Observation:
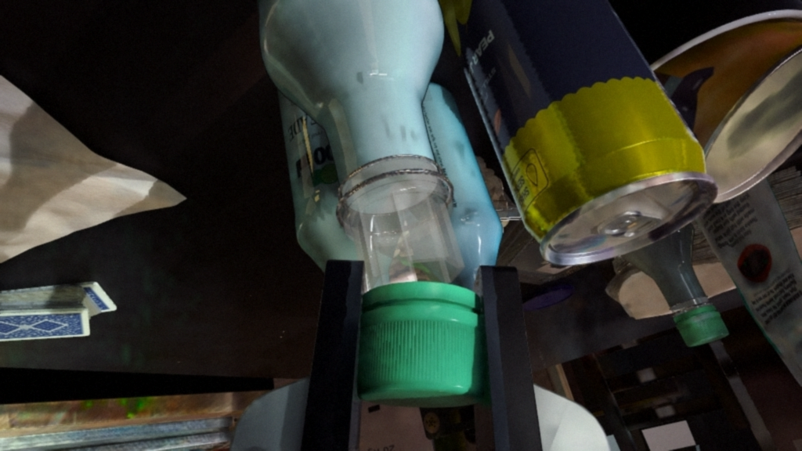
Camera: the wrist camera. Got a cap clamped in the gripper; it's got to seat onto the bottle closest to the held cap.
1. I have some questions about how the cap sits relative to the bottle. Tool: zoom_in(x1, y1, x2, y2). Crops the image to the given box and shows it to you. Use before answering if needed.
zoom_in(310, 210, 520, 420)
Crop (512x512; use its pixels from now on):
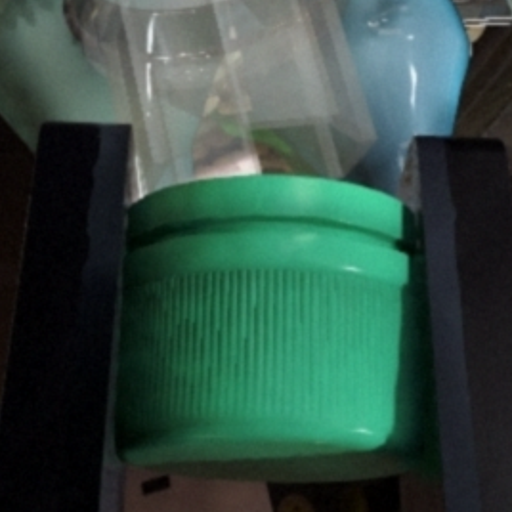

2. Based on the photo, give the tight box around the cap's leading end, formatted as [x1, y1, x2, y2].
[122, 172, 418, 267]

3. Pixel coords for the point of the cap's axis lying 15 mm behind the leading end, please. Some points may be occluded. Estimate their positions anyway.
(268, 409)

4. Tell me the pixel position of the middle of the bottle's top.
(255, 170)

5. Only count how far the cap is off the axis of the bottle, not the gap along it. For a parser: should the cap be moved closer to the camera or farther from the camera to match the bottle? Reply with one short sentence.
It should be moved closer to the camera.

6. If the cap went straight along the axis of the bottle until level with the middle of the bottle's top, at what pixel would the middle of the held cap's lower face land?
(259, 184)

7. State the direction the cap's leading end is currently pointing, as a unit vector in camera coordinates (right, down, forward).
[0.03, -0.89, 0.46]

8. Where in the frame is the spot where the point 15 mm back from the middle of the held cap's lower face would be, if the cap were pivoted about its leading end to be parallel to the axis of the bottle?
(315, 404)

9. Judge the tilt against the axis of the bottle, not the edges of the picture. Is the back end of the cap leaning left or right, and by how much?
Left, 14°

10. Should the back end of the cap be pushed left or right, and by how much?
Right, 14°

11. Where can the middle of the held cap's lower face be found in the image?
(269, 225)

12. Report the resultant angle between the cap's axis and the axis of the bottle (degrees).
14°
